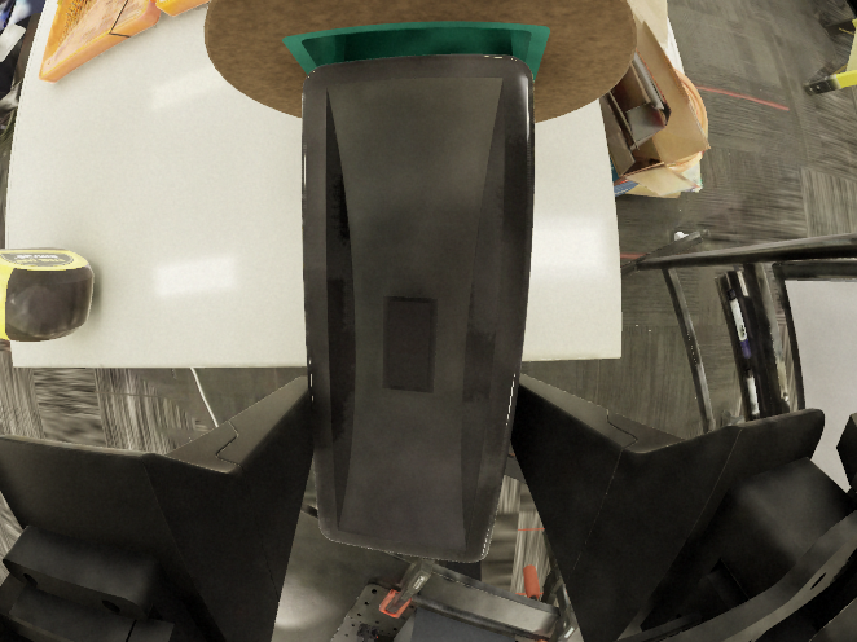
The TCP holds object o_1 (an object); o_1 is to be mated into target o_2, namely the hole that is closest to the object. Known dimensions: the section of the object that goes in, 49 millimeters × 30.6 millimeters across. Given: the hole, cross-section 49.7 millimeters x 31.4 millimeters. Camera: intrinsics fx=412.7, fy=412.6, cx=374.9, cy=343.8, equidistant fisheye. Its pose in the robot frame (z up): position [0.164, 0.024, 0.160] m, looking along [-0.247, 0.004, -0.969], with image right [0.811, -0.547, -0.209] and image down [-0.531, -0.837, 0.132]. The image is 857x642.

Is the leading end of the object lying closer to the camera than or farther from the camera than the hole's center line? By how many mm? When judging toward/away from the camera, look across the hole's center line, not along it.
0.4 mm closer
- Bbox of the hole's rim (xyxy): [298, 31, 536, 96]
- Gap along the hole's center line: 3.8 mm
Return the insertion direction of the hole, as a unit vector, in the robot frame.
[0.57, 0.82, 0.00]
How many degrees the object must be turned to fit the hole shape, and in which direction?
5° clockwise
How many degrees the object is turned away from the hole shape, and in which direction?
5° counterclockwise
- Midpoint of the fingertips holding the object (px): [403, 394]
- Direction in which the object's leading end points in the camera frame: [0.00, -0.95, -0.30]
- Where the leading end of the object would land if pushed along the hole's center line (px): [424, 63]
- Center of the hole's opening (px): [421, 64]
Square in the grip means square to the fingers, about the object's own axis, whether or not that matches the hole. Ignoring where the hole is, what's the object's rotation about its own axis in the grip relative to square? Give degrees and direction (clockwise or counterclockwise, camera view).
16° counterclockwise
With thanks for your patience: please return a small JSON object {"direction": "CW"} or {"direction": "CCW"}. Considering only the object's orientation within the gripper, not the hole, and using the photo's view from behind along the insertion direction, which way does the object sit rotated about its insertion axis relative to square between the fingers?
{"direction": "CCW"}
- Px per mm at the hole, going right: 4.2
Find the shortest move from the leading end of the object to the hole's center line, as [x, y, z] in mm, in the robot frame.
[-0.7, 0.5, -0.3]
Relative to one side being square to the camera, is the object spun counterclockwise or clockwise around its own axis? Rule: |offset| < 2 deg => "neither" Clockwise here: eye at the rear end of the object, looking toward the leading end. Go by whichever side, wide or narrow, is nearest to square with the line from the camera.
Counterclockwise
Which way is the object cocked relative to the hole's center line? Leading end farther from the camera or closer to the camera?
Closer
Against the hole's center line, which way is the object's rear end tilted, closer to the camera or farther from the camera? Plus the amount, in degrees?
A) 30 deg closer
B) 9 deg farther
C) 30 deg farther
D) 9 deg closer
B
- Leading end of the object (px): [425, 76]
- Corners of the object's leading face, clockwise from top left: [308, 63], [527, 53], [517, 96], [352, 98]
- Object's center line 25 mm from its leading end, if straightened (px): [425, 173]
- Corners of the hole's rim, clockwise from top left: [298, 39], [536, 31], [516, 94], [336, 96]
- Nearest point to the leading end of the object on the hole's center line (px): [421, 76]
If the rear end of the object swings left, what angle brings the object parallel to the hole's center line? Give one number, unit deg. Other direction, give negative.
0
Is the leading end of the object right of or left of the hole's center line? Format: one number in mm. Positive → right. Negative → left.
0.9
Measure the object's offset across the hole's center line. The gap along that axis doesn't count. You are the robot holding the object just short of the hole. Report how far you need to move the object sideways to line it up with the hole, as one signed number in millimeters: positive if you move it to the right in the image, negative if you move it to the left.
-0.9 mm
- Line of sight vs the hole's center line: 59 deg
